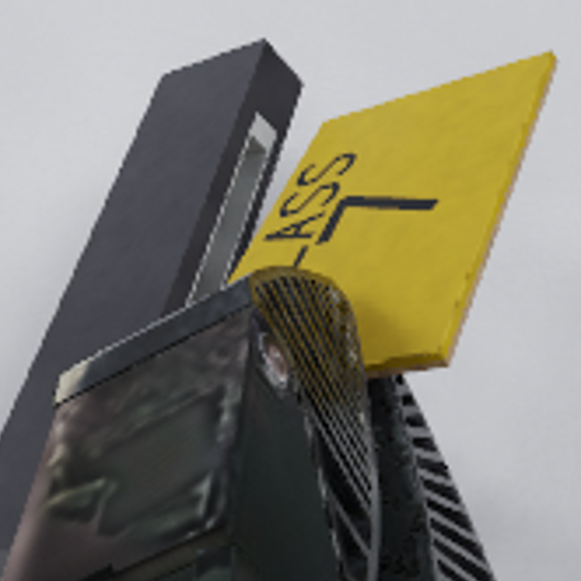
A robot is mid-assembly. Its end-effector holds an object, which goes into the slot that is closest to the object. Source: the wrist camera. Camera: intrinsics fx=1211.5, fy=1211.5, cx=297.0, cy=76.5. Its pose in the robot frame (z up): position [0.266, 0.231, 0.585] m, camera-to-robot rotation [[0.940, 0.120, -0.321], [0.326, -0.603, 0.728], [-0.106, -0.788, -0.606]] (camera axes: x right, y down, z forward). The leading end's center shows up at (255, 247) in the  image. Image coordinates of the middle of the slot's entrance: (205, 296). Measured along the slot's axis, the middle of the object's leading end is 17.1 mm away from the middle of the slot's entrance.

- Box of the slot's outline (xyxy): [124, 133, 268, 496]
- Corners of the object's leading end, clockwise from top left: (322, 120), (330, 132), (169, 411), (158, 397)
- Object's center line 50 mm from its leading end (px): (508, 185)
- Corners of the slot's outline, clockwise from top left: (251, 133), (268, 151), (148, 496), (124, 479)
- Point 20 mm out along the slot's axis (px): (289, 278)
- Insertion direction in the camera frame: [-0.78, 0.25, 0.57]
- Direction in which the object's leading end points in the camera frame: [-0.78, 0.27, 0.57]
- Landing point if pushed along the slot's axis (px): (184, 264)
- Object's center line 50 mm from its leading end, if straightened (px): (509, 189)

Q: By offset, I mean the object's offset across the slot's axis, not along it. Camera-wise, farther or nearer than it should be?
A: Nearer

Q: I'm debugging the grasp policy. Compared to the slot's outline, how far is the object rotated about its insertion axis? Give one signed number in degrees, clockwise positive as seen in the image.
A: 13°

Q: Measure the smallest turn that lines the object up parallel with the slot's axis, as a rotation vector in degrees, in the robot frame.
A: [0, 0, -1]

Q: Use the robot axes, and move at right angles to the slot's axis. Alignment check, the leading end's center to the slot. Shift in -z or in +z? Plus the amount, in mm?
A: -z, 6.6 mm

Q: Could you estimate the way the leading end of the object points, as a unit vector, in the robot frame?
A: [-0.88, 0.00, -0.47]
